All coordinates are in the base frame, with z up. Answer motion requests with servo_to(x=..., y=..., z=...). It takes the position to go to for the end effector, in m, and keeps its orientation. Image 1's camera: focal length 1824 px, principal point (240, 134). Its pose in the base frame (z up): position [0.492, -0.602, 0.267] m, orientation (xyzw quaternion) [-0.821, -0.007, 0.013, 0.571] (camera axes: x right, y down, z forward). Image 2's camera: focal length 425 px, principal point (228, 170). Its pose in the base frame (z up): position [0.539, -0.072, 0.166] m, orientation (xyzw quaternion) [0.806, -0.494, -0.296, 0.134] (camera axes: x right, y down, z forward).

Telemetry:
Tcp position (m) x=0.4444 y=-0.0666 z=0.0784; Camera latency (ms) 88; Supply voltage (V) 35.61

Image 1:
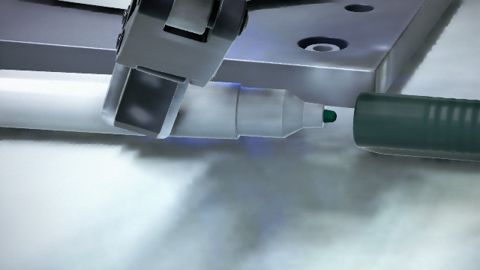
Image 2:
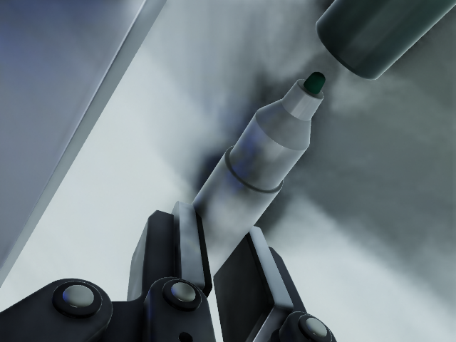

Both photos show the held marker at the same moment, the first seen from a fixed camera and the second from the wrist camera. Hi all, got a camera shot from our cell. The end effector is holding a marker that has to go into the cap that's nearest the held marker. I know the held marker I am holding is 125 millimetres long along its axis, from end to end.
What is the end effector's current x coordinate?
0.4444 m

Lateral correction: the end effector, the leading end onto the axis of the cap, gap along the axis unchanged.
servo_to(x=0.4443, y=-0.0671, z=0.0783)

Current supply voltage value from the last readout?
35.61 V
